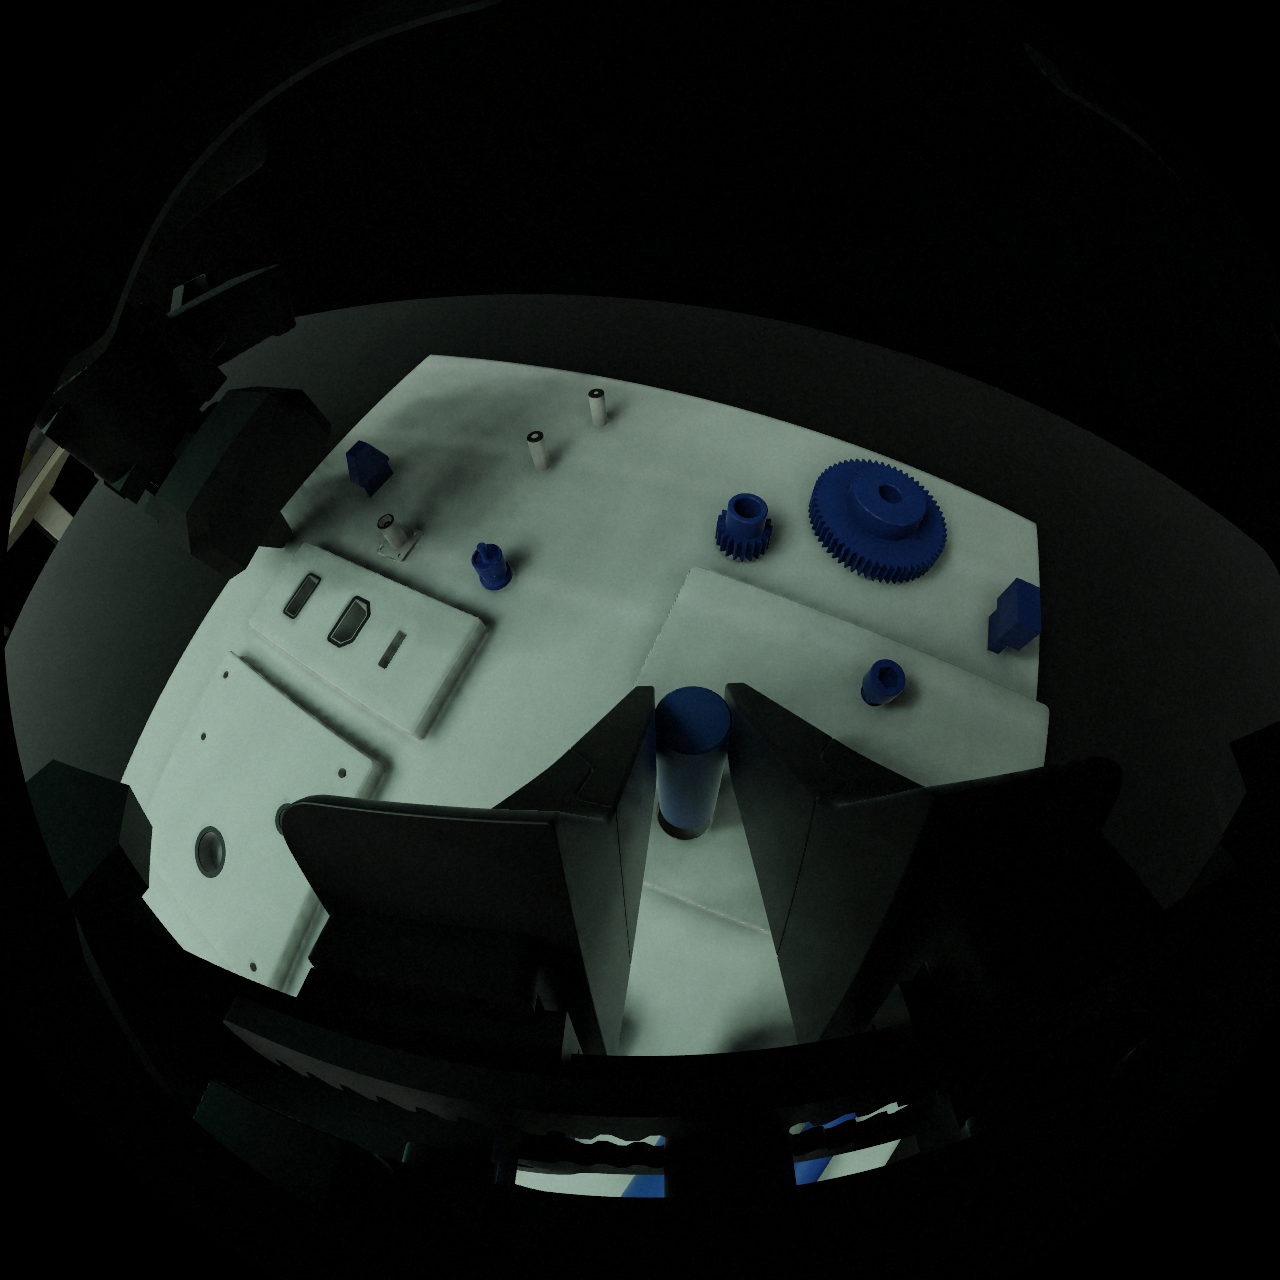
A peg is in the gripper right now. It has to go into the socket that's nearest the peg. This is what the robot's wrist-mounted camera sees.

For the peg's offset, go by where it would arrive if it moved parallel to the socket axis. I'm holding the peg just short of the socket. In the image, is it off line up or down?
up

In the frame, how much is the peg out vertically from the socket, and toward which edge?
1.5 mm, toward the top edge

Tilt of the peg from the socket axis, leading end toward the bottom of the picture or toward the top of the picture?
Down

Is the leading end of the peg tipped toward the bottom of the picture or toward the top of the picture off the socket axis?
Down

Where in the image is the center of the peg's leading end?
(687, 803)

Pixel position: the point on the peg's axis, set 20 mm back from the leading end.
(689, 775)

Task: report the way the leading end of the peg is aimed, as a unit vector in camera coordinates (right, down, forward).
[0.06, 0.62, 0.78]

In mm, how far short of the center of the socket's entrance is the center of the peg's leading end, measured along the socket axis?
Unclear when looking along the axis: roughly 0 to 10 mm. A side view would help.

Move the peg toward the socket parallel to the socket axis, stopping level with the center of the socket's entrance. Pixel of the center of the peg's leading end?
(686, 806)

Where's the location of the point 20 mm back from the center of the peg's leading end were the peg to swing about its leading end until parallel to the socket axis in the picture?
(690, 792)

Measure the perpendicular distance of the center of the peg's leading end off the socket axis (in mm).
1.5
